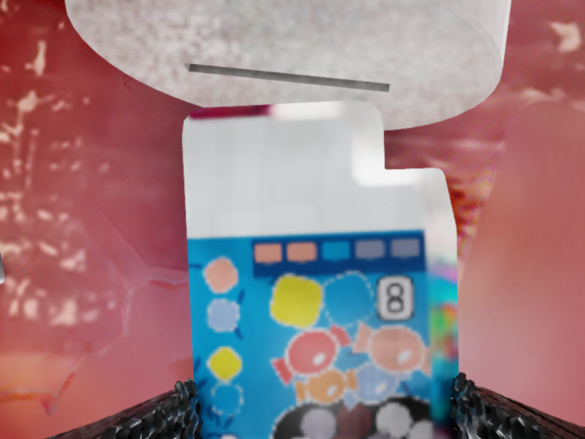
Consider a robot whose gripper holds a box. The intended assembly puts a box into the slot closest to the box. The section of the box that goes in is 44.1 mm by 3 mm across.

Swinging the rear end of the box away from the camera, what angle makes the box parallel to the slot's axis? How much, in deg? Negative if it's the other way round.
-5
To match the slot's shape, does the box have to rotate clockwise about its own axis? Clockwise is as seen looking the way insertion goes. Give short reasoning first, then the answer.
Across its leading end, its midline runs from (190, 109) to (371, 99)
Matched to the slot, that would run from (191, 110) to (372, 98)
So it's rolled about 2° clockwise
Answer: no
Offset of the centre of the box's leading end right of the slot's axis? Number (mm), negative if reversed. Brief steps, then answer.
Leading end at (279, 104), slot at (284, 77)
Gap along the axis ≈ 6.3 mm
Pushed straight in, it lands at (283, 76)
Its miss has a component of 0.9 px left
Scale that way ≈ 4.54 px/mm
Offset = 0.9 / 4.54 = 0.2 mm
Answer: -0.2
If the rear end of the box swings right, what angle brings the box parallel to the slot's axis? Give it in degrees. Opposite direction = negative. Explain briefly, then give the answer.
Leading end at (279, 104)
50 mm back along its center line: (289, 327)
If it were straight, that would be at (246, 331)
The difference has a component of 42.9 px right
At about 4.51 px/mm, that's 42.9 / 4.51 = 9.5 mm
Its rear end leans asin(9.5 / 50) = 11° that way, so its leading end points left
Answer: -11
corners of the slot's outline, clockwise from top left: (181, 62), (391, 83), (388, 92), (188, 71)
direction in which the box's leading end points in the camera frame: [-0.04, -1.00, -0.07]
